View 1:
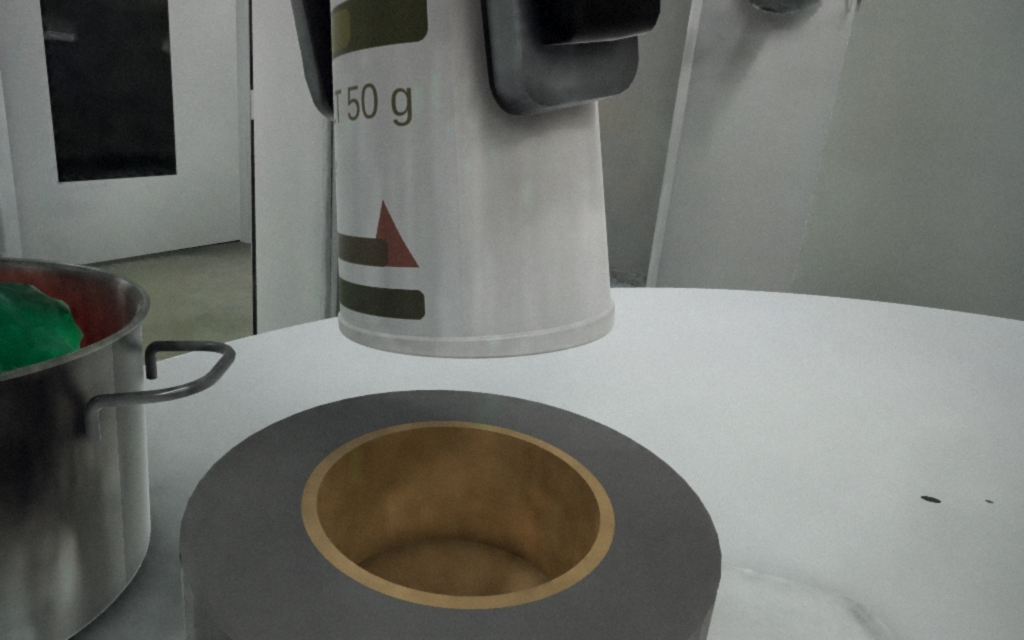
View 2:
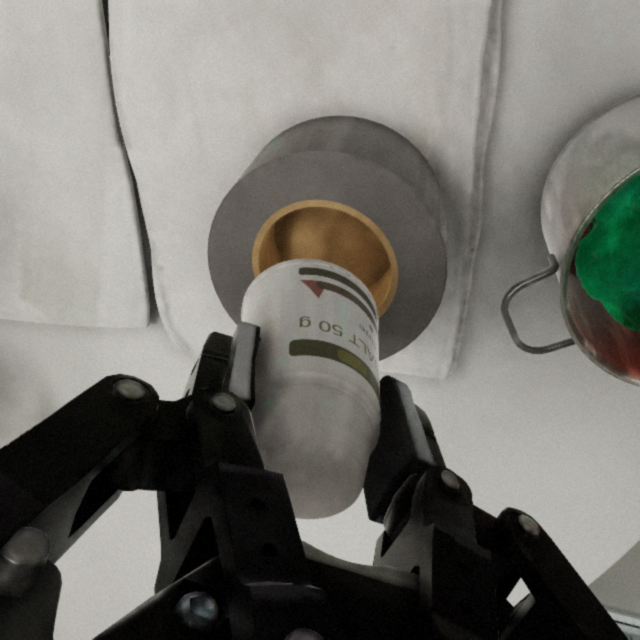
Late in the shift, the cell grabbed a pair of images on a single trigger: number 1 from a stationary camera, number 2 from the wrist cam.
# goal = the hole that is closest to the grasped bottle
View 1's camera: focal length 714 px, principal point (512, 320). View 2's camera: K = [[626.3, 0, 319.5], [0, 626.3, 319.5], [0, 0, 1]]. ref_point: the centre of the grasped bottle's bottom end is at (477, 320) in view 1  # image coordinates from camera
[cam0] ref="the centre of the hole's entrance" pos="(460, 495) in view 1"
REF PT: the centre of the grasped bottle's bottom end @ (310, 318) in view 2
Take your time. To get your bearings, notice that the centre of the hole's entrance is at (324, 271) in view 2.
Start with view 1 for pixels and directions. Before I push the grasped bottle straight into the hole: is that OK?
No. Swing the grasped bottle's rear end 6° right and 6° closer to the camera, pivoting on its leading end. Then push it straight in.
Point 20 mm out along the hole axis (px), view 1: (469, 390)
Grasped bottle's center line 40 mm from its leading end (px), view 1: (472, 58)
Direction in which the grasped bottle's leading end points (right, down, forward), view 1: [0.01, 0.98, 0.22]
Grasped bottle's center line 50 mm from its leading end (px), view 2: (305, 428)
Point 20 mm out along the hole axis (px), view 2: (315, 298)
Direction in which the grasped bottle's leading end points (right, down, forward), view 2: [0.01, -0.57, 0.82]
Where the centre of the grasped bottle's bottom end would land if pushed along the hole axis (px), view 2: (324, 273)
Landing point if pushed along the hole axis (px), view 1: (462, 492)
